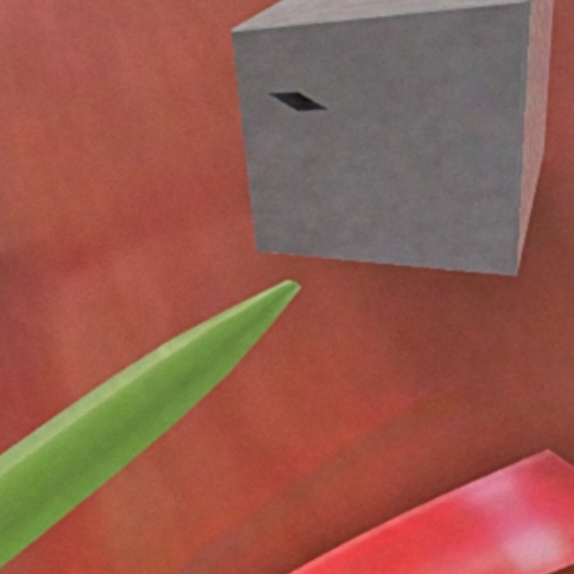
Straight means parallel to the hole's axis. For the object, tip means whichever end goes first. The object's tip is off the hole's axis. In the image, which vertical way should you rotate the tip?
Down
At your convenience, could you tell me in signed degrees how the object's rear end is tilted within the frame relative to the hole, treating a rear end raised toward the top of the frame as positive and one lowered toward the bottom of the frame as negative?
-4°
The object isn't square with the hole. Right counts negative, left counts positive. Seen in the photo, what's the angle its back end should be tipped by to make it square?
-15°
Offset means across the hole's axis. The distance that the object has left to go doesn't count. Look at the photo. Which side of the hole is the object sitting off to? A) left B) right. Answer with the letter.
B
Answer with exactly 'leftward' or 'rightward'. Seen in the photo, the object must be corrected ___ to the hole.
leftward
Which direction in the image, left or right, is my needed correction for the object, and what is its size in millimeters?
Left, 9.5 mm
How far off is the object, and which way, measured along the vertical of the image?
6.1 mm toward the bottom
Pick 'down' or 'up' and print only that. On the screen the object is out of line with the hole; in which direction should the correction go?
up
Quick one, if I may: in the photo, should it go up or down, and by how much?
Up, 6.1 mm
